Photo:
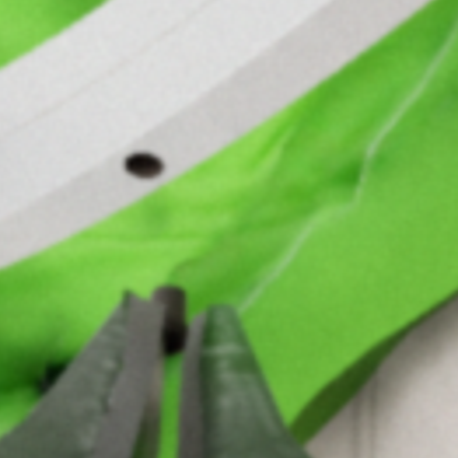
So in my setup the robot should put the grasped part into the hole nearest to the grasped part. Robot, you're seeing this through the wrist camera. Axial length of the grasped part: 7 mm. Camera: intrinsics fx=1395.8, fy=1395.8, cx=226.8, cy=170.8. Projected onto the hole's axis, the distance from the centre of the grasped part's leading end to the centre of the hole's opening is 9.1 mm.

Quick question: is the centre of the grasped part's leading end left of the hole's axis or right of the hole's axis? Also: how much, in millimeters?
4.3 mm right
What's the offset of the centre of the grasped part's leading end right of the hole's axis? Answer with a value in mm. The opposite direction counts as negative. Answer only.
4.3
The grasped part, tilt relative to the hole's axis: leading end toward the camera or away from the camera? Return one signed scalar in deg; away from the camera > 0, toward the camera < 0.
11.3
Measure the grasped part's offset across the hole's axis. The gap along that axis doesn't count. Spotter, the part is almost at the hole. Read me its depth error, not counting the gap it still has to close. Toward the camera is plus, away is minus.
-11.8 mm
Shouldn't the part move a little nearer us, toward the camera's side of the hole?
Yes
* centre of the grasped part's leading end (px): (168, 297)
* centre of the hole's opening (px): (144, 165)
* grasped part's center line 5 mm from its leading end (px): (168, 329)
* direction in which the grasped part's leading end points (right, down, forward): [-0.02, -0.63, 0.77]
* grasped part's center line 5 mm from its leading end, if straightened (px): (164, 335)
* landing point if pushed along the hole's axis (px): (175, 233)
